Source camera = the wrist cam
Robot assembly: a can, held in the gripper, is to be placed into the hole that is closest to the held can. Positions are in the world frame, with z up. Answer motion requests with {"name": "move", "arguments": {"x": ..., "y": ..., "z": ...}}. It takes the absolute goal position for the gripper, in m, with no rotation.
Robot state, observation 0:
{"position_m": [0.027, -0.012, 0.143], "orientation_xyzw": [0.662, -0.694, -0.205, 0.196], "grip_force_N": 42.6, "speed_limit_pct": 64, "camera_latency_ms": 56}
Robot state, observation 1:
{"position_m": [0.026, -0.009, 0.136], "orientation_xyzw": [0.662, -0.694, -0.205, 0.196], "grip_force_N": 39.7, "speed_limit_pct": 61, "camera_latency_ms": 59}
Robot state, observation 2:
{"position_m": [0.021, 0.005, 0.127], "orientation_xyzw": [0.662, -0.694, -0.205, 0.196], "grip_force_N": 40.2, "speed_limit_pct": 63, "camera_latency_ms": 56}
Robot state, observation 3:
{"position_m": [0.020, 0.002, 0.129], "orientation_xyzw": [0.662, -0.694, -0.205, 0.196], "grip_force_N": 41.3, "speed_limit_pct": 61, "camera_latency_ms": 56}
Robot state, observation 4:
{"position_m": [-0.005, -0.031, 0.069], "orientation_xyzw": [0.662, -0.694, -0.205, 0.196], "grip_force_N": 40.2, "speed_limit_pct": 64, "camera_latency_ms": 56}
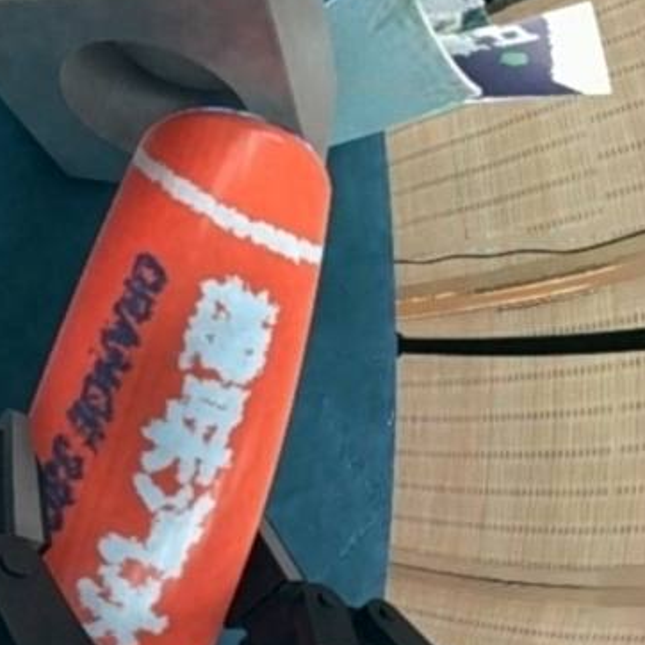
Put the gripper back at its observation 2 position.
{"name": "move", "arguments": {"x": 0.021, "y": 0.005, "z": 0.127}}
